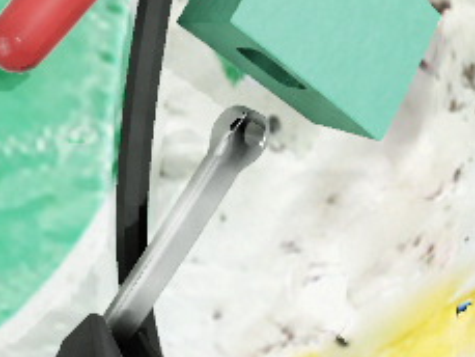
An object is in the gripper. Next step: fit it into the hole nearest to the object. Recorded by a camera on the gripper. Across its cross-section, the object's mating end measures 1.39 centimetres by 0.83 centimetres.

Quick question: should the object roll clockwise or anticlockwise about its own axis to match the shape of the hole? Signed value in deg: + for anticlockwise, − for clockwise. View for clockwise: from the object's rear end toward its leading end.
+13
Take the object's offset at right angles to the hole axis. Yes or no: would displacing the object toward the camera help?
No
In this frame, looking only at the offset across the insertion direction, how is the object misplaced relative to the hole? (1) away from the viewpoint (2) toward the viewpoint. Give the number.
2
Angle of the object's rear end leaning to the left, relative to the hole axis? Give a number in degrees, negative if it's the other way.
+1
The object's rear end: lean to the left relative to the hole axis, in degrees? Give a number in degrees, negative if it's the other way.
+1
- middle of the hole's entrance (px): x=271, y=68
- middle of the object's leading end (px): x=255, y=110
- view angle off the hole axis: 76 deg
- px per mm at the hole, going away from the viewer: 0.9
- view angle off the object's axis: 83 deg
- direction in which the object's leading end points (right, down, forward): [0.53, -0.85, -0.02]
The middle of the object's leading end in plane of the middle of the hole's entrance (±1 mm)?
no
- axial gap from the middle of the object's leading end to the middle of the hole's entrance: 13 mm
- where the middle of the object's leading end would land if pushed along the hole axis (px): x=280, y=66
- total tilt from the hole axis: 2 deg
